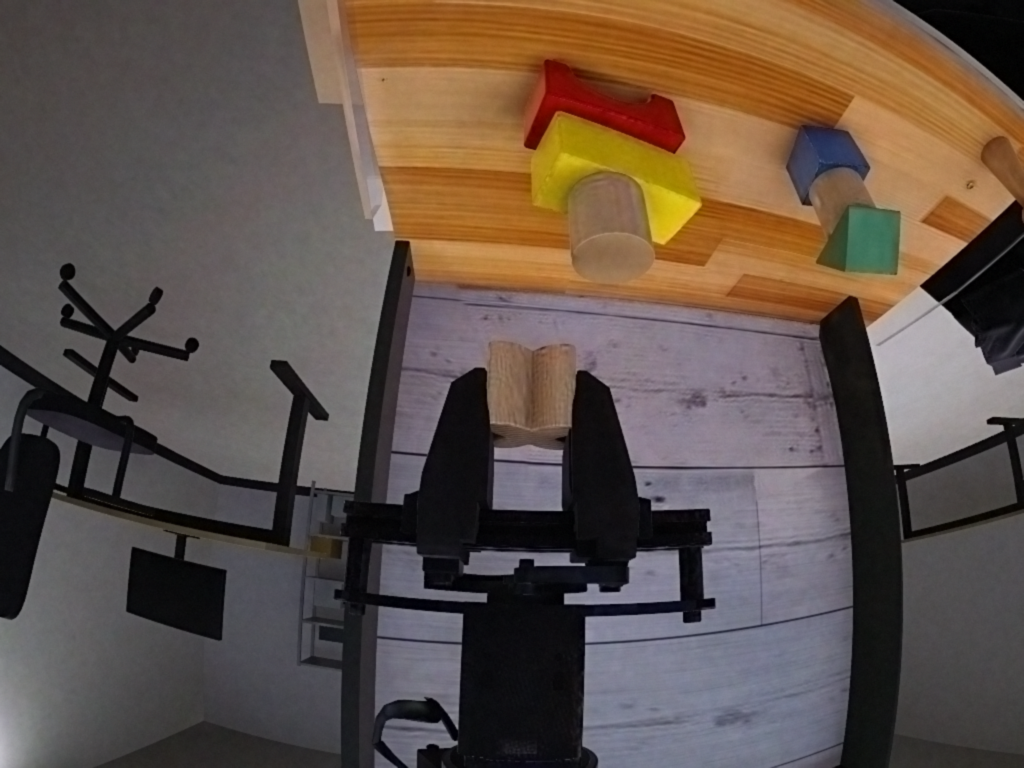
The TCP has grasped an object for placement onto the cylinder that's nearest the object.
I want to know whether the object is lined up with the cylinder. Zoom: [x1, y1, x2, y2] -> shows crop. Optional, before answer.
[290, 30, 730, 470]
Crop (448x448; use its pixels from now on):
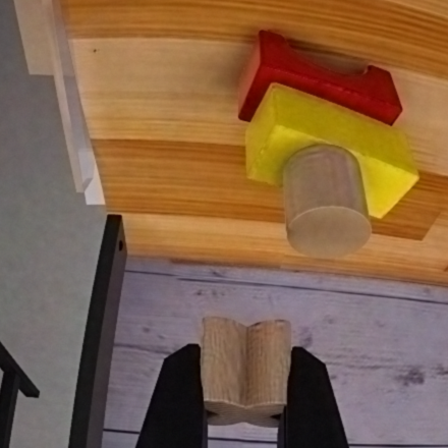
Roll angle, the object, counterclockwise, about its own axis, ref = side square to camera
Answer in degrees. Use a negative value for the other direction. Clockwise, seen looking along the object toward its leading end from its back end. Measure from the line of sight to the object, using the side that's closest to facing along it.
-1
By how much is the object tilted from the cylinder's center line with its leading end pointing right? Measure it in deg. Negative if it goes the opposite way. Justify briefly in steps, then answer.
Leading end at (245, 336)
20 mm back along its center line: (244, 400)
If it were straight, that would be at (244, 400)
The difference has a component of 0.4 px left
At about 3.48 px/mm, that's 0.4 / 3.48 = 0.1 mm
Its back end leans asin(0.1 / 20) = 0° that way
Answer: 0
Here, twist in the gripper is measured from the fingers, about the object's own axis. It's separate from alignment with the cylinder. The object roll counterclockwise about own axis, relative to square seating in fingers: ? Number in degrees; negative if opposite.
0
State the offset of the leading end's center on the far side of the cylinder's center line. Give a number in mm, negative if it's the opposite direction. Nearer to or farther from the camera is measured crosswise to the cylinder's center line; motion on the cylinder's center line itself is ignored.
+2.2
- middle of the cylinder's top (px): (328, 235)
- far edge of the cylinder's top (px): (327, 259)
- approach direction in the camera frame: [0.03, -0.92, 0.39]
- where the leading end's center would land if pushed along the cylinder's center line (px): (247, 241)
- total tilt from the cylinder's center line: 0 deg
